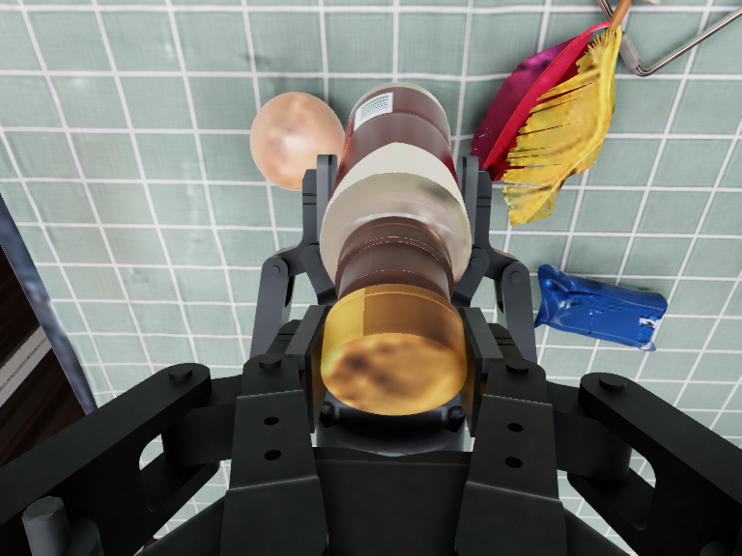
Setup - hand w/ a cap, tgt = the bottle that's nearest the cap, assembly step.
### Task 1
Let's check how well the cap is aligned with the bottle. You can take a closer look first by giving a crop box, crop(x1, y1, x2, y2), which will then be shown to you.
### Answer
crop(280, 220, 520, 460)
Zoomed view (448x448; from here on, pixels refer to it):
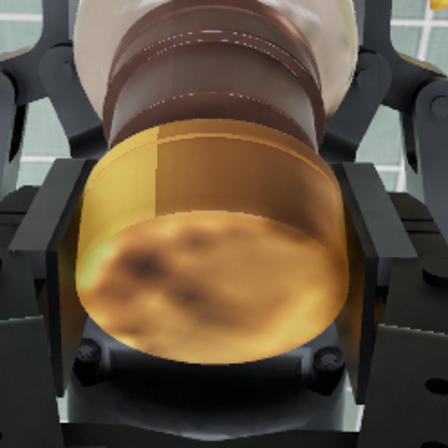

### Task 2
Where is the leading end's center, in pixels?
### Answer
(211, 208)

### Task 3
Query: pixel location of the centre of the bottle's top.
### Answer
(211, 181)

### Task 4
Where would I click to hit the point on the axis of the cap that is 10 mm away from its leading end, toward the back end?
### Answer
(211, 260)

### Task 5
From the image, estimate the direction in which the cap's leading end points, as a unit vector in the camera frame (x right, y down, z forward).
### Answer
[0.04, -0.70, 0.71]

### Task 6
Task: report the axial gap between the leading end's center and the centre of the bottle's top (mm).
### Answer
6 mm

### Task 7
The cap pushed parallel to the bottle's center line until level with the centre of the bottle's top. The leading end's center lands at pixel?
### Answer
(212, 183)

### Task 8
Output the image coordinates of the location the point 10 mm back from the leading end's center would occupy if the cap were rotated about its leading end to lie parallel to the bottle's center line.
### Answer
(211, 252)

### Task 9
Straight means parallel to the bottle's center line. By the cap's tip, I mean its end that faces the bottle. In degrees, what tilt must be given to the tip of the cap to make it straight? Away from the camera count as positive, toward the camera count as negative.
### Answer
+10°

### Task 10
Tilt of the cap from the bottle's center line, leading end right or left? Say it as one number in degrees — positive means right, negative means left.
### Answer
0
